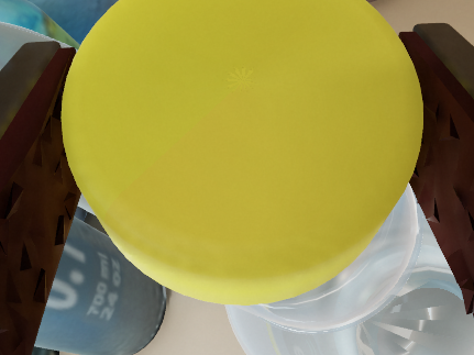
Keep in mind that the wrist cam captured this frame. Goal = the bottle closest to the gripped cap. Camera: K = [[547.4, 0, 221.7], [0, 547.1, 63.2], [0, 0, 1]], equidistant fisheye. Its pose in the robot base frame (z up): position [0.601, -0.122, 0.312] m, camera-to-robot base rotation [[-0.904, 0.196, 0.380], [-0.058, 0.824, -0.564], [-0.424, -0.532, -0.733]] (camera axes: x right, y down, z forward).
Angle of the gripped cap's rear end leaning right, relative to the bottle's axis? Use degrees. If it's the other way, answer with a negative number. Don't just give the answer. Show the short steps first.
Leading end at (241, 151)
10 mm back along its center line: (242, 115)
If it were straight, that would be at (207, 116)
The difference has a component of 32.4 px right
At about 8.11 px/mm, that's 32.4 / 8.11 = 4.0 mm
Its rear end leans asin(4.0 / 10) = 24° that way, so its leading end points left
Answer: 24

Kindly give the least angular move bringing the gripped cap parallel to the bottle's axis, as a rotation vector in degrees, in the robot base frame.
[0, 24, 0]

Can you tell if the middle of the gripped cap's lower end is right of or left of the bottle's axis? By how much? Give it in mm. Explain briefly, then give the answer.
Leading end at (241, 151), bottle at (288, 200)
Gap along the axis ≈ 17.4 mm
Pushed straight on, it lands at (285, 196)
Its miss has a component of 1.9 px left
Scale that way ≈ 6.15 px/mm
Offset = 1.9 / 6.15 = 0.3 mm
Answer: left, 0.3 mm

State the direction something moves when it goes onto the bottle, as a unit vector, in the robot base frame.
[0.00, 0.00, -1.00]

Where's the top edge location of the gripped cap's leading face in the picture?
(239, 28)

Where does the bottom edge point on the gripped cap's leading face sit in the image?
(244, 306)

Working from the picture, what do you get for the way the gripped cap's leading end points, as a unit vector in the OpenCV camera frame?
[0.03, 0.56, 0.83]

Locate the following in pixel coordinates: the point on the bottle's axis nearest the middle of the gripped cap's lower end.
(244, 156)
